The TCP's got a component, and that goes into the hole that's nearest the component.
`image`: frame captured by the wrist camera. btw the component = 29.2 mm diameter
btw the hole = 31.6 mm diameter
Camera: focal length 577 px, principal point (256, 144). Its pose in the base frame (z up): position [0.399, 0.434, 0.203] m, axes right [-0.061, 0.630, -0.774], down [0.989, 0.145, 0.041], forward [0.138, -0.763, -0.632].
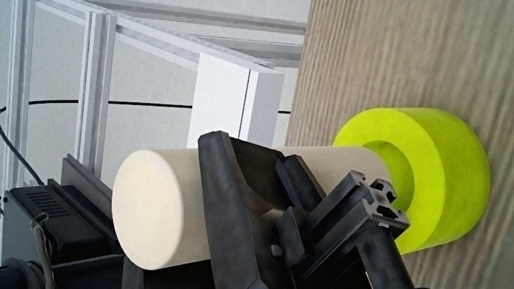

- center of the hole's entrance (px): (379, 181)
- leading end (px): (357, 187)
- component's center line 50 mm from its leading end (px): (258, 197)
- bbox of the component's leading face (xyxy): [324, 145, 393, 228]
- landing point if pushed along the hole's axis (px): (388, 183)
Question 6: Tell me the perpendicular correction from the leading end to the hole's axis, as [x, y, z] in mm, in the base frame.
[0.5, -4.5, 0.0]
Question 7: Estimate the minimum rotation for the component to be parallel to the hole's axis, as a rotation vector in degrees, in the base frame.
[6, 3, 0]
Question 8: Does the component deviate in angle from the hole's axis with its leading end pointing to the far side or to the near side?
far side
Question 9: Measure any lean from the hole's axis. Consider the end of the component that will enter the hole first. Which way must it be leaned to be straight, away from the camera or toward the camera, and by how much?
Toward the camera, 7°
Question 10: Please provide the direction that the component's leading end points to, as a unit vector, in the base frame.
[0.05, -0.11, -0.99]
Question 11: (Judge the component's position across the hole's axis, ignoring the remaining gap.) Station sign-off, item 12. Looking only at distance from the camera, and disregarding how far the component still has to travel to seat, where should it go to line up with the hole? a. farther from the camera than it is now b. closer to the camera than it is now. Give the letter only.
a
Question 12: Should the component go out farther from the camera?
Yes
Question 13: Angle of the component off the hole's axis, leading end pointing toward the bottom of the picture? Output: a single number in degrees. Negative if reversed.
+1
